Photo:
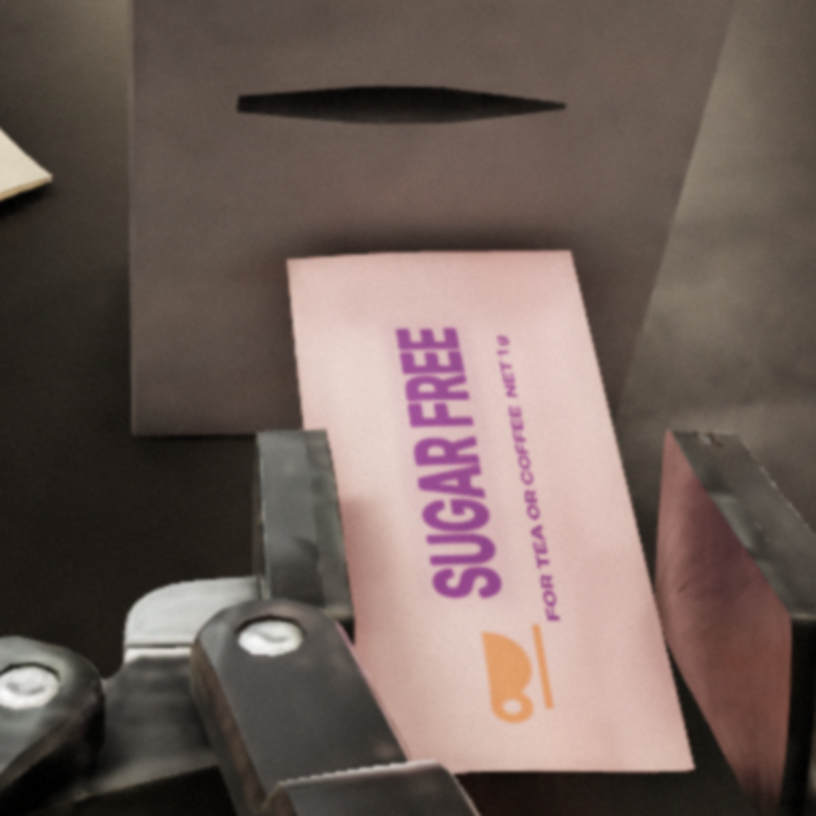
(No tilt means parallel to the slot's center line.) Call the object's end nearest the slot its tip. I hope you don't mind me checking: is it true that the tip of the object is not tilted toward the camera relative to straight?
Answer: No
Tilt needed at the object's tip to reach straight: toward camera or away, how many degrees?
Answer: Away, 9°
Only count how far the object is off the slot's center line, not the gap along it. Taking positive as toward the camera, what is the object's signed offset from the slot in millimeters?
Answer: -22.3 mm
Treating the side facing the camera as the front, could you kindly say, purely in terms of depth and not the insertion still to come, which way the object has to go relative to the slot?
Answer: Toward the front
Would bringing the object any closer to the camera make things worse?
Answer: No
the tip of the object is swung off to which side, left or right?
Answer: right
